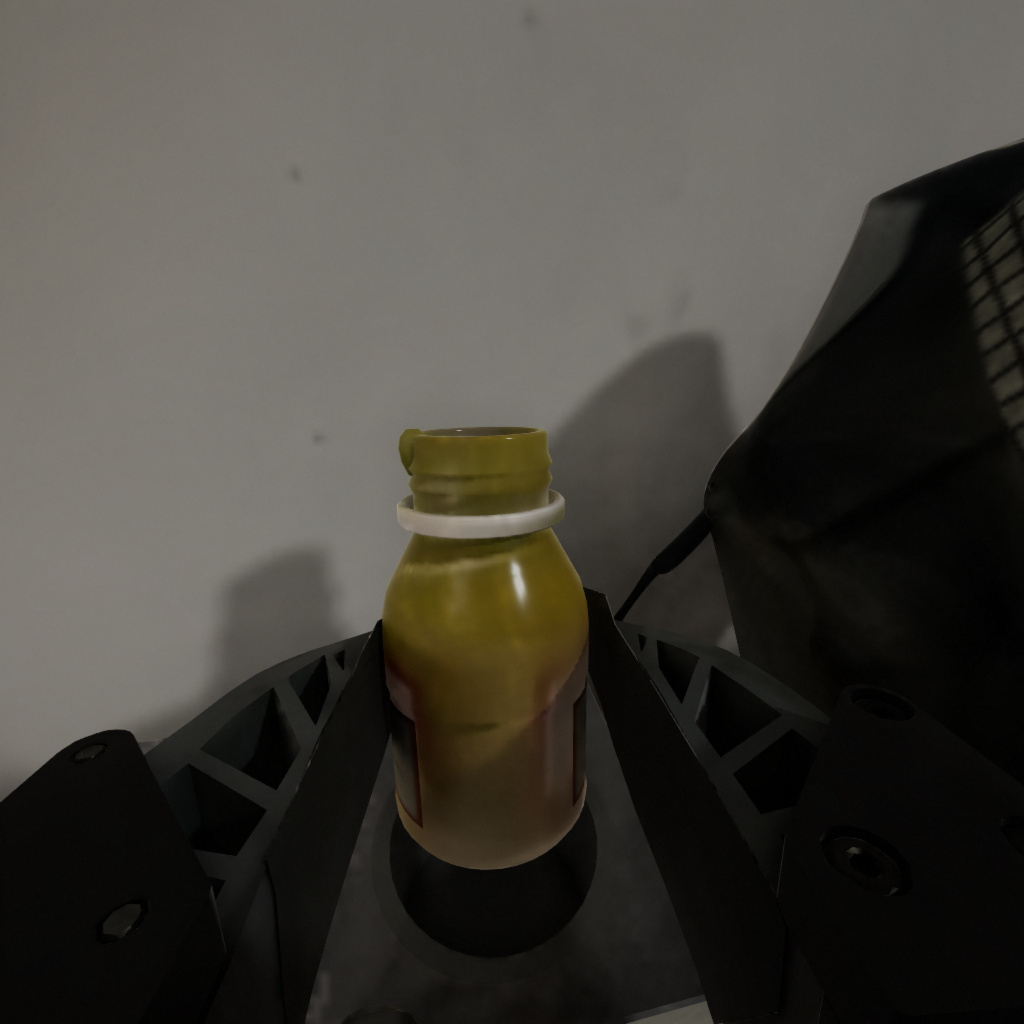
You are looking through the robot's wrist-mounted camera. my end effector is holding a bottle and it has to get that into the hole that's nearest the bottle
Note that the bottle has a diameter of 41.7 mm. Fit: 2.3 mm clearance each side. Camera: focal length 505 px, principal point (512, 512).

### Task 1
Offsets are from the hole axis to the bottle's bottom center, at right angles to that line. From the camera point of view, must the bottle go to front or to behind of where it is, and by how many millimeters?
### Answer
To front, 2.9 mm
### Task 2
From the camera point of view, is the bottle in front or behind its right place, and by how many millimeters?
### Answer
Behind, 2.9 mm
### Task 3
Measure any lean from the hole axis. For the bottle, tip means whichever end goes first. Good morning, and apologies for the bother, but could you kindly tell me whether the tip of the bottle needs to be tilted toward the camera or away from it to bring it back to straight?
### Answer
Away
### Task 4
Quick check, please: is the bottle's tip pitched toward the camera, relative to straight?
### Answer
Yes
